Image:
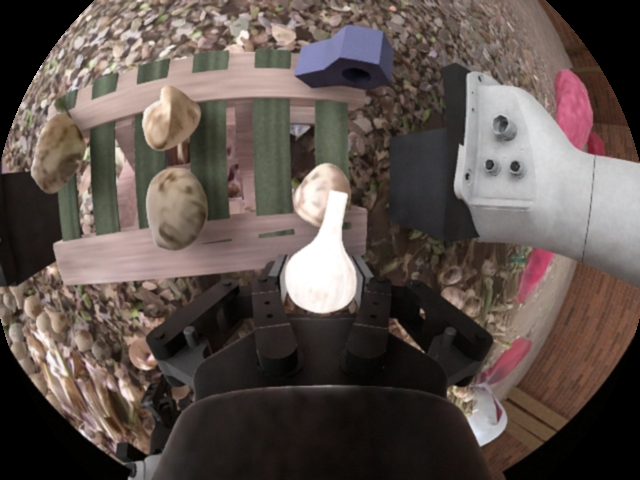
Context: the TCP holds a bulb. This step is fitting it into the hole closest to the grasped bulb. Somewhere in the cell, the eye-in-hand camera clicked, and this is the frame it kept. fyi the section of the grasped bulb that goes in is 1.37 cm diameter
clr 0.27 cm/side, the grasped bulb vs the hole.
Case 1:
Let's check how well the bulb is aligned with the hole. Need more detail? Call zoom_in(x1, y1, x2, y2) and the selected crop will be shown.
zoom_in(180, 20, 460, 300)
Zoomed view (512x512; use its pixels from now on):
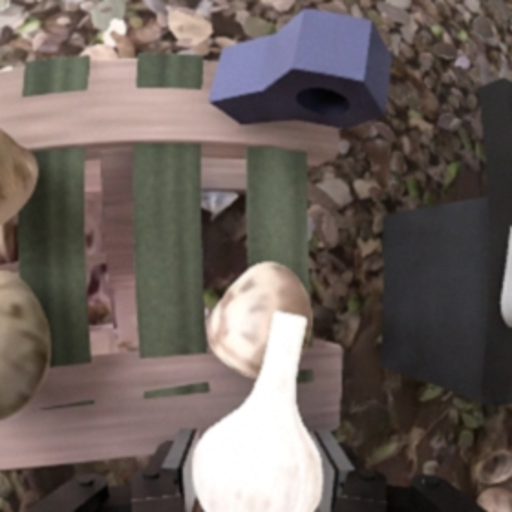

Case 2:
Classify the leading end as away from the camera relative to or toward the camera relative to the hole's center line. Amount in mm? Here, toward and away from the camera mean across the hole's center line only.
Toward, 0.1 mm

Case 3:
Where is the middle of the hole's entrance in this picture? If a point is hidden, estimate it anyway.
(322, 101)

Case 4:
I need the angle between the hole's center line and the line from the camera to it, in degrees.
60°

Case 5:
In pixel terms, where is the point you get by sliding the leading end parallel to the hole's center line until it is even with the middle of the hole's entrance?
(329, 102)

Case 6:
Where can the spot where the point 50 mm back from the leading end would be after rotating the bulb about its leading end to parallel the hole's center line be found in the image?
(263, 456)

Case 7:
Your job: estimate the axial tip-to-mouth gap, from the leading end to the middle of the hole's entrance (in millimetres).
78.5 mm

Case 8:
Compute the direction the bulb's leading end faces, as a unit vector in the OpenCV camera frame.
[0.19, -0.96, -0.22]

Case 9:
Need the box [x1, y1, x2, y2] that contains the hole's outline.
[295, 87, 349, 114]

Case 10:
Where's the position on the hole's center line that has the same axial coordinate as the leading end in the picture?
(284, 312)

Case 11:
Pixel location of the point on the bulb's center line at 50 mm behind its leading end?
(262, 456)

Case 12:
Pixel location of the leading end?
(290, 313)

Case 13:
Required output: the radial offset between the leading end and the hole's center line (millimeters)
2.2 mm
